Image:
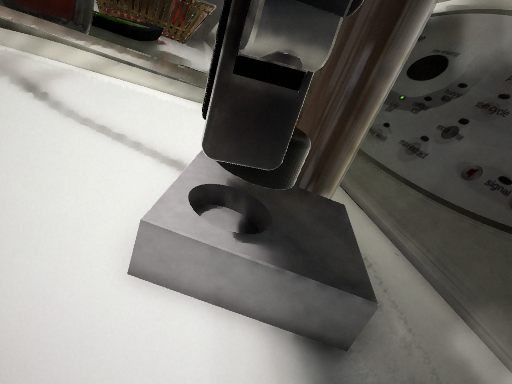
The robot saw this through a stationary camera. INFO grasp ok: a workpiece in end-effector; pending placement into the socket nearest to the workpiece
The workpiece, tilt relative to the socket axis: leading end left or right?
Left
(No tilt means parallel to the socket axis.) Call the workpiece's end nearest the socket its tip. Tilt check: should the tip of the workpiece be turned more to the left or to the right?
right
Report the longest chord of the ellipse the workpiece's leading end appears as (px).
90
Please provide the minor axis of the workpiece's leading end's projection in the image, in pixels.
30
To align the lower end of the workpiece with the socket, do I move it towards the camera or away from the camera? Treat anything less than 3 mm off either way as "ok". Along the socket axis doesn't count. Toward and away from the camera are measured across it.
ok
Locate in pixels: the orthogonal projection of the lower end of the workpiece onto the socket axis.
(247, 164)
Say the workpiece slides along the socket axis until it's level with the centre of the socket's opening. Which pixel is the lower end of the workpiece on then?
(237, 207)
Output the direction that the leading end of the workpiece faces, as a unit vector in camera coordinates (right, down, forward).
[-0.38, 0.84, 0.40]
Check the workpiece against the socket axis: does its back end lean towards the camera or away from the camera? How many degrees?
1 degree away
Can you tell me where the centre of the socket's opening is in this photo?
(231, 206)
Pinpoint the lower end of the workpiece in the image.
(253, 166)
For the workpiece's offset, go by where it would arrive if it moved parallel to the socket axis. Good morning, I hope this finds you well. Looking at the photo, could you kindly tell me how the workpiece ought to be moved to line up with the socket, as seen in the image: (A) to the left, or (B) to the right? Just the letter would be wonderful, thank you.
A
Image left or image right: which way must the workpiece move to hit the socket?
Image left
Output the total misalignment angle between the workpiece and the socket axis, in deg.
2
